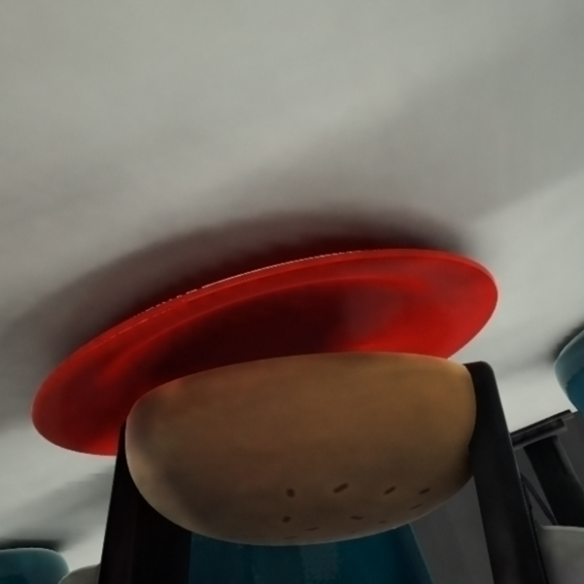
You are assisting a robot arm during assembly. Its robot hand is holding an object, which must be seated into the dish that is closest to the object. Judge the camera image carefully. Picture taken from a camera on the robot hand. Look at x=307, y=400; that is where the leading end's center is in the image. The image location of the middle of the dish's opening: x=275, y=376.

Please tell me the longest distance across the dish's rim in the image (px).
410
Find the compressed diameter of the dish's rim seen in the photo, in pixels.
130
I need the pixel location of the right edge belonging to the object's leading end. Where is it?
x=473, y=384
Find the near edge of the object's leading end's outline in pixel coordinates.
x=295, y=344
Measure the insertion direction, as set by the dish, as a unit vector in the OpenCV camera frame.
[-0.28, -0.81, 0.51]
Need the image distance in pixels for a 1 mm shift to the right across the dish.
4.6
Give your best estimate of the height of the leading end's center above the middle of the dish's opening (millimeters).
8.9
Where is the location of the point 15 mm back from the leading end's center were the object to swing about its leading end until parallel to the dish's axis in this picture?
x=330, y=478
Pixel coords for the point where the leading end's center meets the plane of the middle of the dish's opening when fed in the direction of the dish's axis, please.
x=295, y=358
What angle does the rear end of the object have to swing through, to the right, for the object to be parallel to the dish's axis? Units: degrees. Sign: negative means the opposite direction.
11.9
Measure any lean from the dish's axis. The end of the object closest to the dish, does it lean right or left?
It leans right.
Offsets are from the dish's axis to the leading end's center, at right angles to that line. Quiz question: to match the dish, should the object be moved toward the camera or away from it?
Away from it
